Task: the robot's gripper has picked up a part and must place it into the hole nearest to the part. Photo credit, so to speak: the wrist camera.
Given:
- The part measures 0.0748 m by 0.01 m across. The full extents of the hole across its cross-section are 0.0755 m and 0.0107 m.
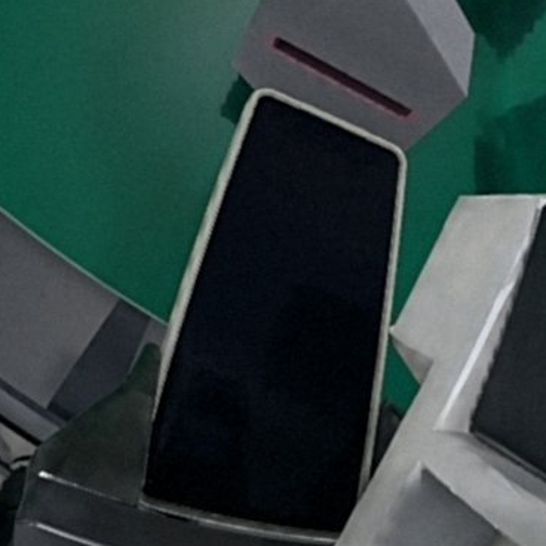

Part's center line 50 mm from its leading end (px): [309, 220]
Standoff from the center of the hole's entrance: 30.3 mm
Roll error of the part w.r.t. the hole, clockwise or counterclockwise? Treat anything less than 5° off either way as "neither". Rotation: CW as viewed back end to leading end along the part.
neither
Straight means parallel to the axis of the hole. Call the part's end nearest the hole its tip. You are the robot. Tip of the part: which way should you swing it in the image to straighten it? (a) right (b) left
a
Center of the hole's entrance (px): [342, 79]
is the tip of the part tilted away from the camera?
yes
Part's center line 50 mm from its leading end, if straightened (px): [295, 219]
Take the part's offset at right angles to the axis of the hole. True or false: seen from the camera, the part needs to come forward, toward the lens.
False
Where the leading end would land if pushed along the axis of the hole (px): [348, 75]
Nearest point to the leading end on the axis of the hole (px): [324, 126]
